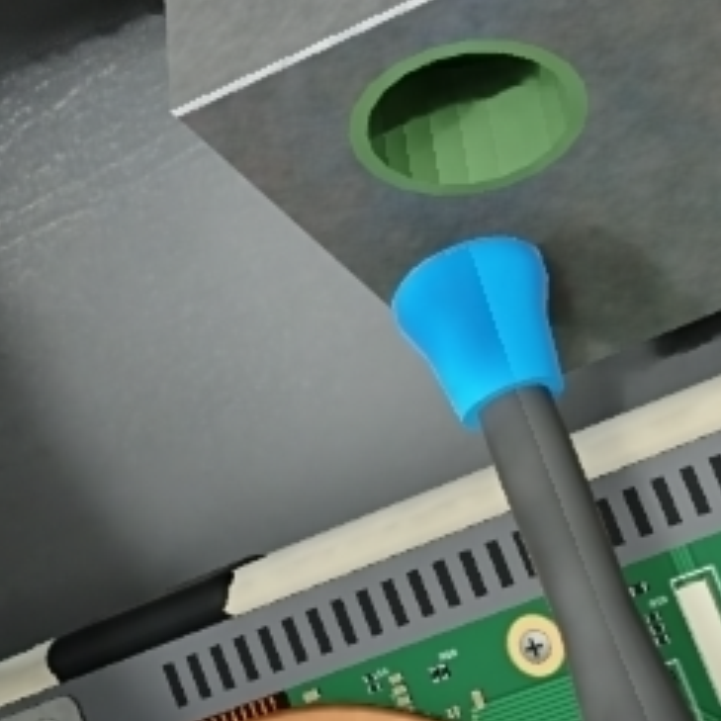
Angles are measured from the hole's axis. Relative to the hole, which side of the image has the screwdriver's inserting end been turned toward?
Left
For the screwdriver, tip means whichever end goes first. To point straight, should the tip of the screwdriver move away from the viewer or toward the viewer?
away
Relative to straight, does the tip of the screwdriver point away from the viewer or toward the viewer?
toward
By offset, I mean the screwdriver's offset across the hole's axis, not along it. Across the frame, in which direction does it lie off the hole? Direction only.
left
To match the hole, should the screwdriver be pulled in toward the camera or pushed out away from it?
Pulled in
